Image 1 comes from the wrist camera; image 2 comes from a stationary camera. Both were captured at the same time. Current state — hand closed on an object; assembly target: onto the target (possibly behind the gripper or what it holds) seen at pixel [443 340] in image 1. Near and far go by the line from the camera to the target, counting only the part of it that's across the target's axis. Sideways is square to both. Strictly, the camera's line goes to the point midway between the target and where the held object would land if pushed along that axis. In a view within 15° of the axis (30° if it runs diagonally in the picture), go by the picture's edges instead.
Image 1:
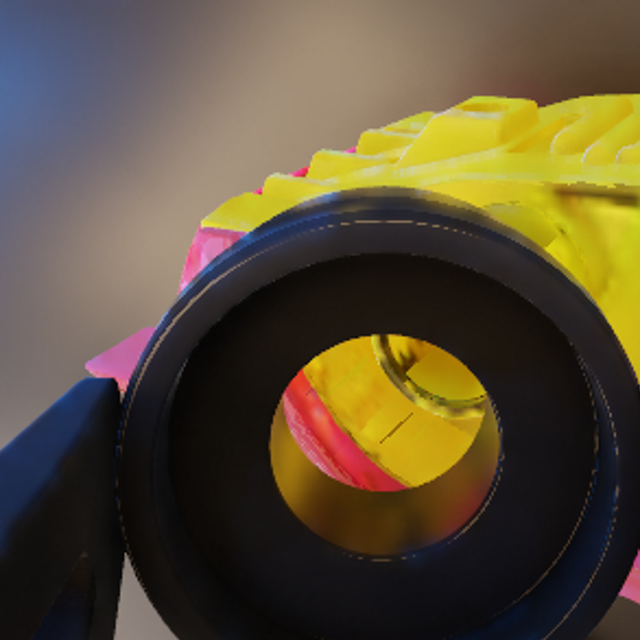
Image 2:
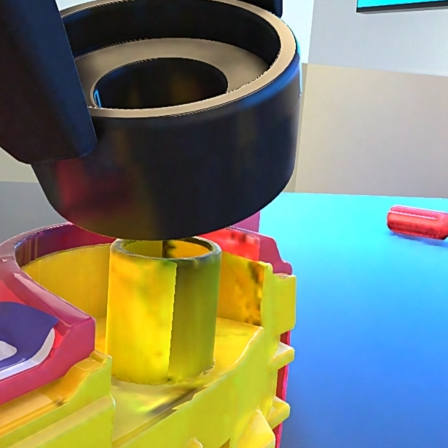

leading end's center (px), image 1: (385, 392)
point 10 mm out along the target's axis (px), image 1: (405, 374)
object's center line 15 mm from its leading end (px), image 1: (385, 446)
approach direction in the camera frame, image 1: [0.43, -0.24, 0.87]
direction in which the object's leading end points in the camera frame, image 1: [-0.03, -0.13, 0.99]
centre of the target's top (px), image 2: (167, 245)
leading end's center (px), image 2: (173, 162)
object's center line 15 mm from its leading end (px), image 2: (161, 89)
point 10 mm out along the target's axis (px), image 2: (170, 193)
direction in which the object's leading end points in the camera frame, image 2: [-0.05, 0.78, 0.62]
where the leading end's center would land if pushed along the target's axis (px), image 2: (168, 246)
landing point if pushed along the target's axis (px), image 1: (447, 336)
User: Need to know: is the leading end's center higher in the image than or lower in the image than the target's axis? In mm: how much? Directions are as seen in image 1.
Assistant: 0.1 mm higher
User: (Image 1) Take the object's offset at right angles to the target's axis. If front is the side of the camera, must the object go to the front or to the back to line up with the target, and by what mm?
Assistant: To the back, 0.8 mm.
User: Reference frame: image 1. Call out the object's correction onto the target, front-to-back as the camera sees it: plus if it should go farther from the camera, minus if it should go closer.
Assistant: +0.8 mm
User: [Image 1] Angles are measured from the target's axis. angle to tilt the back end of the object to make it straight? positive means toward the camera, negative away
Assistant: -24.5°
